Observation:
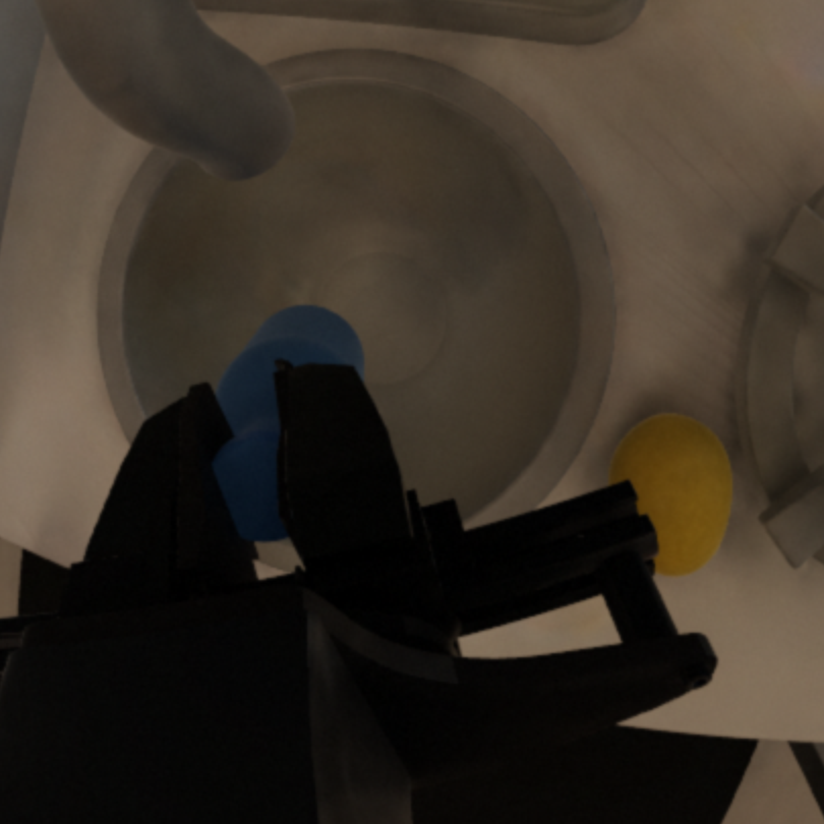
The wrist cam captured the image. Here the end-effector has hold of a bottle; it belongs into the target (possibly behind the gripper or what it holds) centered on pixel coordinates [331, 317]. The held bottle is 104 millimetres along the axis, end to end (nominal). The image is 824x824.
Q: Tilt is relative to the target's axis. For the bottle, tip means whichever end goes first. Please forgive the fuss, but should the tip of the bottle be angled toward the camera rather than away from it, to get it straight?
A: Yes
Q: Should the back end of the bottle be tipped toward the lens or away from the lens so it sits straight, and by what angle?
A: Away from the lens, 12°
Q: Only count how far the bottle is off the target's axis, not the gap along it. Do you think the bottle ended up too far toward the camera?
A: No
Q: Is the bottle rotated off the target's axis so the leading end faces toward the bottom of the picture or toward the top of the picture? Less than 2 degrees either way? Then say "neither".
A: Up
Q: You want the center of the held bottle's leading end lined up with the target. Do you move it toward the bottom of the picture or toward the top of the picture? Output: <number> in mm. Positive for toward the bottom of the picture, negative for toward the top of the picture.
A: -11
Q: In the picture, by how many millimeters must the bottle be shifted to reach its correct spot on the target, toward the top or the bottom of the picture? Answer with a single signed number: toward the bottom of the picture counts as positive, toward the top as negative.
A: -11 mm
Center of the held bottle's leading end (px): (306, 361)
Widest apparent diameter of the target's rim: 470 px
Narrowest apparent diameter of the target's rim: 455 px
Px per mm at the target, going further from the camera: 3.3
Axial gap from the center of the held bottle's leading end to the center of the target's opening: 7 mm
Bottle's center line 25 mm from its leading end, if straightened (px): (276, 368)
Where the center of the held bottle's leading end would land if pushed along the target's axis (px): (314, 359)
